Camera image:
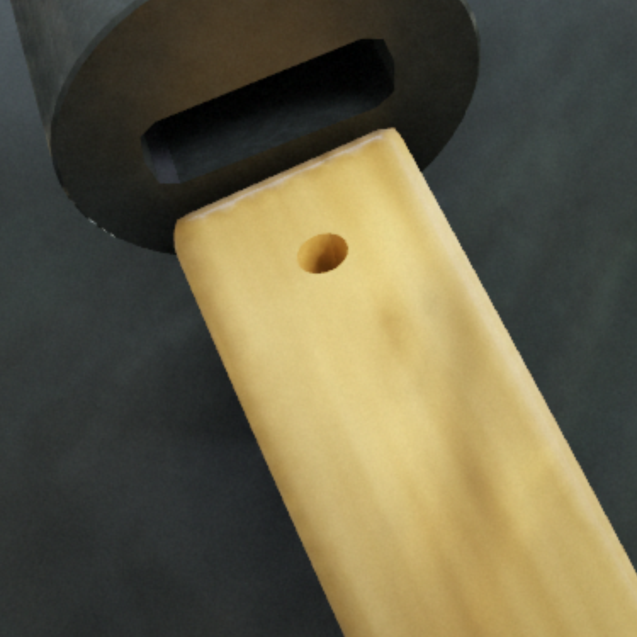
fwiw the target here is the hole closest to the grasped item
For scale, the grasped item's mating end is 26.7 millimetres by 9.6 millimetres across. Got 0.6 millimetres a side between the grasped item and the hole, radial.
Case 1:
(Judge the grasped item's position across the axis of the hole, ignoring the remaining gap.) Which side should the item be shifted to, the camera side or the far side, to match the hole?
The camera side, 8.7 mm.
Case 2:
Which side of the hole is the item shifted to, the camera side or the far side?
The far side, 8.7 mm.
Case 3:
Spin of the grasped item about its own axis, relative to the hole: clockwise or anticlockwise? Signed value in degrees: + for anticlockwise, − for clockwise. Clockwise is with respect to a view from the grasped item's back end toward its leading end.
-2
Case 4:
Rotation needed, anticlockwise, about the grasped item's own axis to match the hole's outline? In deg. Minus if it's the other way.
2
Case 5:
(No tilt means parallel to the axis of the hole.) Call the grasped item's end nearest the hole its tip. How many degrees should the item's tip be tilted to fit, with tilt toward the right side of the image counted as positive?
4°
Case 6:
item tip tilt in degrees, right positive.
-4
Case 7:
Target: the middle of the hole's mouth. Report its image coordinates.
[268, 113]
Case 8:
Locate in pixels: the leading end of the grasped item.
[284, 189]
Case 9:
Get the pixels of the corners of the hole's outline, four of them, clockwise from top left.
[129, 132], [383, 29], [405, 95], [160, 192]
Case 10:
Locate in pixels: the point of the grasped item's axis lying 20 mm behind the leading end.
[354, 331]
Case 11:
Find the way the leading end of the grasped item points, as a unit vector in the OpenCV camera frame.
[-0.26, -0.68, 0.69]
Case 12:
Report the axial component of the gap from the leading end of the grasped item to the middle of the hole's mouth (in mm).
3.2 mm
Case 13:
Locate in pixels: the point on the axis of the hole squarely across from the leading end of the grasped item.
[277, 135]
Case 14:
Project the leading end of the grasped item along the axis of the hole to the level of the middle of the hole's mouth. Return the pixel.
[275, 168]
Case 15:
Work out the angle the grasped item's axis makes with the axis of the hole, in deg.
4°
